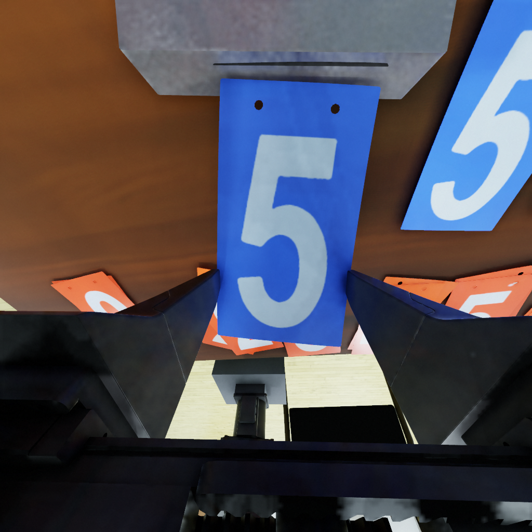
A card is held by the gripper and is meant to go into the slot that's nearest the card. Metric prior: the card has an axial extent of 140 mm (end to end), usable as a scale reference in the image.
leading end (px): x=299, y=80
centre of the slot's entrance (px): x=299, y=63
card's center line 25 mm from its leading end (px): x=294, y=137
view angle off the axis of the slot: 52 deg
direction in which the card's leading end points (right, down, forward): [0.06, -0.98, -0.18]
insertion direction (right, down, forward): [0.04, -0.98, -0.18]
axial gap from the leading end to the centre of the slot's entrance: 2.3 mm
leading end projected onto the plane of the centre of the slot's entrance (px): x=299, y=74
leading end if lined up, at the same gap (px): x=298, y=69
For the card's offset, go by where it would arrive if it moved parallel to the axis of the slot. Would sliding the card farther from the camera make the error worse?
Yes
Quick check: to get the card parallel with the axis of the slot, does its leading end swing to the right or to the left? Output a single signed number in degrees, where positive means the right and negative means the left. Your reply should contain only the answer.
-1
